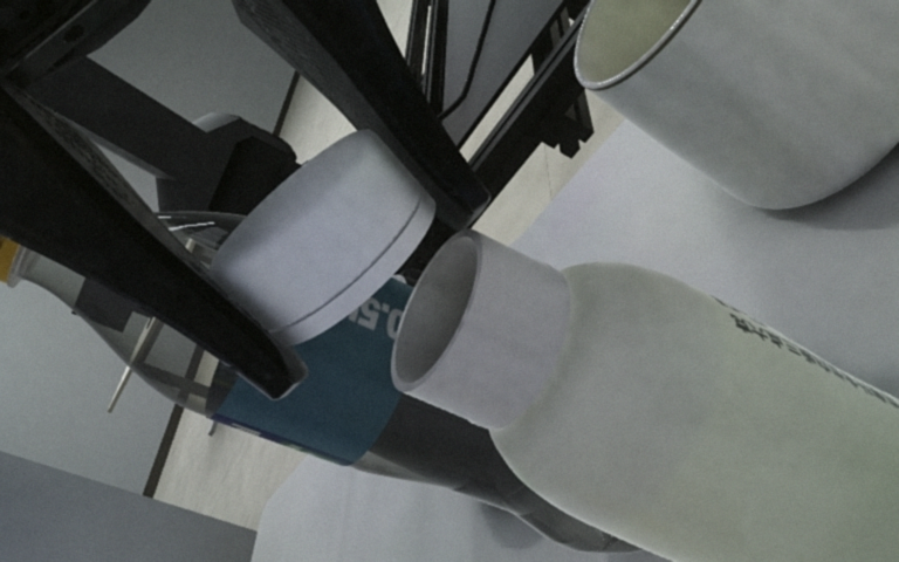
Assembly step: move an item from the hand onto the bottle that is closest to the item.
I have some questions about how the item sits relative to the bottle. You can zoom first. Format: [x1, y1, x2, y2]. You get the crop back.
[80, 90, 520, 530]
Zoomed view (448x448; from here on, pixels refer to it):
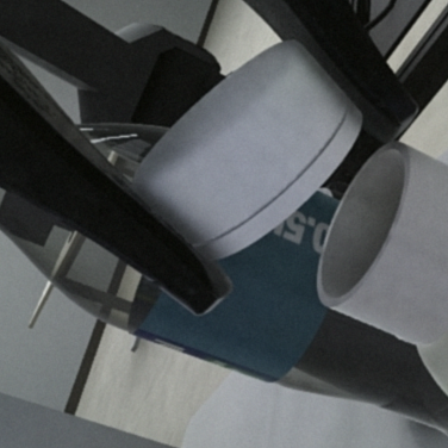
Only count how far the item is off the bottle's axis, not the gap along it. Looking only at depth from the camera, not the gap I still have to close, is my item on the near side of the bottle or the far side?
It's on the far side.
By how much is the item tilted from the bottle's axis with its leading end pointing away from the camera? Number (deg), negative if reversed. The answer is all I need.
+4.2
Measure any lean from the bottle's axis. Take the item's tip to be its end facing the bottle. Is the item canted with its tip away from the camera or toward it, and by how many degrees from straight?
Tip away from the camera, 4.2°
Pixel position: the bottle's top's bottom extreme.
(322, 305)
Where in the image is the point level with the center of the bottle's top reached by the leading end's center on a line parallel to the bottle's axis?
(357, 217)
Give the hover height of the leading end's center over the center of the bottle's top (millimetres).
16.8
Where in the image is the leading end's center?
(278, 180)
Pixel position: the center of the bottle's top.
(360, 222)
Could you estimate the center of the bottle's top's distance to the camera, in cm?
14.6 cm
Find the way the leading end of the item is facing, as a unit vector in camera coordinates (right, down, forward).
[0.61, 0.70, 0.36]
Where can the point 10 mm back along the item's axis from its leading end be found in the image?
(240, 140)
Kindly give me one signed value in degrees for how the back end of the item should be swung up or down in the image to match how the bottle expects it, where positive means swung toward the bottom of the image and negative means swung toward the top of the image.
+21.8°
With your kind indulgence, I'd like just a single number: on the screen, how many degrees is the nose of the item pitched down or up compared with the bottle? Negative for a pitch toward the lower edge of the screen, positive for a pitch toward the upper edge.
-21.8°
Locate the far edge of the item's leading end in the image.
(254, 167)
